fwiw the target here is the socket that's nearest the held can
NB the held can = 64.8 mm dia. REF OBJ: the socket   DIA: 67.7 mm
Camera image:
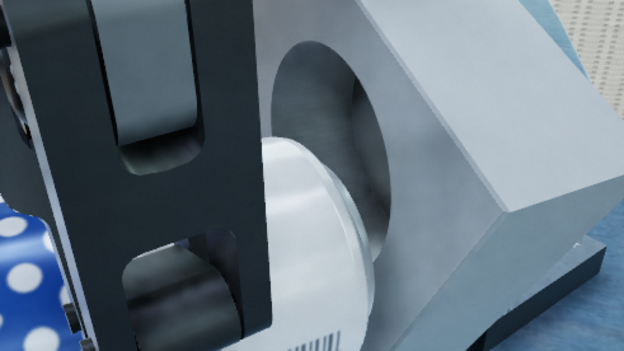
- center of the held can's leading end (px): (325, 244)
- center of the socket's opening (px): (322, 158)
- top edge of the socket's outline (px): (292, 47)
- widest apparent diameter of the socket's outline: 235 px
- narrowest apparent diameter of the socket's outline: 110 px
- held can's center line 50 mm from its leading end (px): (148, 299)
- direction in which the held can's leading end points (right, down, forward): [0.86, -0.21, 0.46]
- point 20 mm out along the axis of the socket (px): (260, 173)
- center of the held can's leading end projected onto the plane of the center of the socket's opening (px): (351, 237)
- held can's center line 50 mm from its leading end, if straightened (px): (148, 299)
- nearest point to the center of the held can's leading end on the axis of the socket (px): (297, 164)
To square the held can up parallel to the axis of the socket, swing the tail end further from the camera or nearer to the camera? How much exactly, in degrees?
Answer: 0 degrees
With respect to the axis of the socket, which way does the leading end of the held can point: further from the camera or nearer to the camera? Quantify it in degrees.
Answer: 0 degrees
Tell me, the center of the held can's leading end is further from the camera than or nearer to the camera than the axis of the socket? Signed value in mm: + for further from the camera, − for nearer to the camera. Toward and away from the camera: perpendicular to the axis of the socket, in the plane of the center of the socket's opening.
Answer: -4.0
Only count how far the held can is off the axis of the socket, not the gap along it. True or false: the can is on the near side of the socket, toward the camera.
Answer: True
